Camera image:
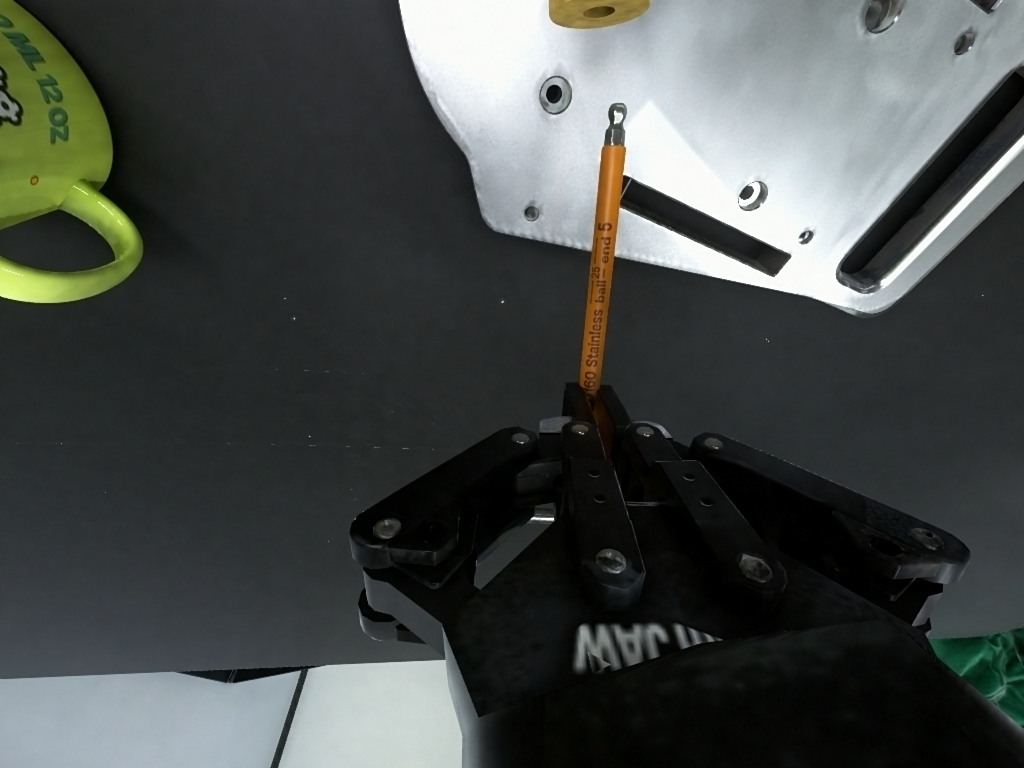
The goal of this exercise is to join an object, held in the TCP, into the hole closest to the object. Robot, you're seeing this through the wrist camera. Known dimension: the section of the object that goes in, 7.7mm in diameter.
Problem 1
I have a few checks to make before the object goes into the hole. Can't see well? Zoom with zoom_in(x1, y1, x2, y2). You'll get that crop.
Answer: zoom_in(470, 0, 750, 280)
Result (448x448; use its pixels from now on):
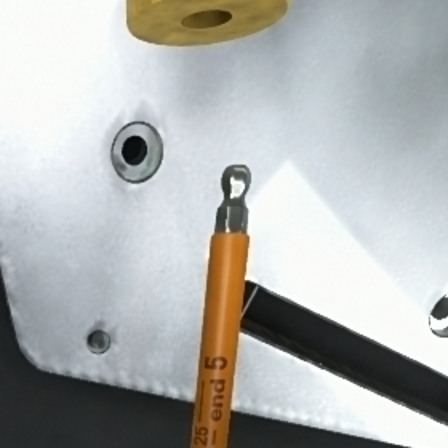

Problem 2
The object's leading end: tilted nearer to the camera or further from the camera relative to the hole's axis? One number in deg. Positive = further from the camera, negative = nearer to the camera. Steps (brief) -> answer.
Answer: Leading end at (237,166)
50 mm back along its center line: (210,431)
If it were straight, that would be at (227,430)
The difference has a component of 1.8 px nearer to the camera
At about 0.77 px/mm, that's 1.8 / 0.77 = 2.3 mm
Its back end leans asin(2.3 / 50) = 3° that way, so its leading end points further from the camera
Answer: 3

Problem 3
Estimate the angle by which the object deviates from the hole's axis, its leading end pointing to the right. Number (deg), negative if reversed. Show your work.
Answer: Leading end at (237,166)
50 mm back along its center line: (210,431)
If it were straight, that would be at (227,430)
The difference has a component of 17.3 px to the left
At about 4.64 px/mm, that's 17.3 / 4.64 = 3.7 mm
Its back end leans asin(3.7 / 50) = 4° that way, so its leading end points to the right
Answer: 4

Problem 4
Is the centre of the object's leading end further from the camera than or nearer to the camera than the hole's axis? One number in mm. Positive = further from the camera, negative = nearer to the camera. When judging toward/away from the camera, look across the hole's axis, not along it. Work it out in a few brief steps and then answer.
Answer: Leading end at (237,166), hole at (206,19)
Gap along the axis ≈ 21.5 mm
Pushed straight in, it lands at (242,27)
Its miss has a component of 12.7 px further from the camera
Scale that way ≈ 1.94 px/mm
Offset = 12.7 / 1.94 = 6.5 mm
Answer: 6.5

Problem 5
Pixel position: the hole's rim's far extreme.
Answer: (206,28)

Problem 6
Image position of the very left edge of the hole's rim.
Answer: (180,23)

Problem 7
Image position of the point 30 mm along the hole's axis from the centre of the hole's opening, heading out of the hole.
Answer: (202,215)

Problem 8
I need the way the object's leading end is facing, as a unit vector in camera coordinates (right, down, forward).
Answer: [0.03, -0.93, -0.37]

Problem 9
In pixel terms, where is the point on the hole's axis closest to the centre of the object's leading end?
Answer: (203,163)
